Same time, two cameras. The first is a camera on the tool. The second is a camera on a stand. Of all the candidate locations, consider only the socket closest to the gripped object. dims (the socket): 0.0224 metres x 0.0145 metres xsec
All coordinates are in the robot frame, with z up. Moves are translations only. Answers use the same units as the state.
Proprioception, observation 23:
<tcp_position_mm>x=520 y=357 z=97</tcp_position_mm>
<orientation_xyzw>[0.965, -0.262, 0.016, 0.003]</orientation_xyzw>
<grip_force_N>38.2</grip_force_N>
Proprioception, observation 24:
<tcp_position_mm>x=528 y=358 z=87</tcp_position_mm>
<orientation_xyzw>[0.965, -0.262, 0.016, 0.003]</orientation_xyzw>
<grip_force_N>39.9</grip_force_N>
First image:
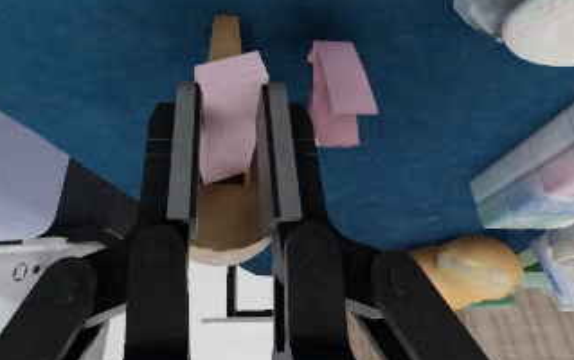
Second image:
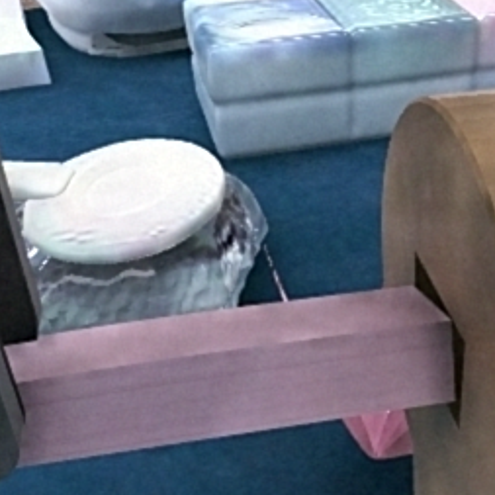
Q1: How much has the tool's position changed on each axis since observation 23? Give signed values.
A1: x=8 y=1 z=-10

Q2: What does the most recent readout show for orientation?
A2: [0.965, -0.262, 0.016, 0.003]
